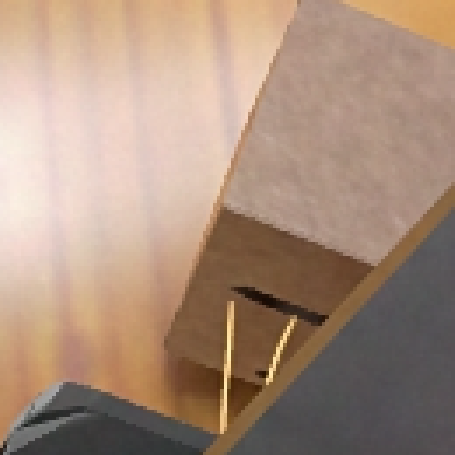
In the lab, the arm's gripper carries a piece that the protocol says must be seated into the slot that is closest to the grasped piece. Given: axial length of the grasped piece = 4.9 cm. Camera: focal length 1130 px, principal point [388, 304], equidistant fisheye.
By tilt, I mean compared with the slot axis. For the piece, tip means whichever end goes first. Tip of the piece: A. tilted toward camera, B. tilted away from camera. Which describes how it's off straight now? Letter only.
B

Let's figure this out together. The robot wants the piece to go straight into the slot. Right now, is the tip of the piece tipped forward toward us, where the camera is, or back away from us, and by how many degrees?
Back away from us, 6 degrees.

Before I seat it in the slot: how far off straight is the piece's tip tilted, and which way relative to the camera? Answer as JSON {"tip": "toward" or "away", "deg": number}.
{"tip": "away", "deg": 6}
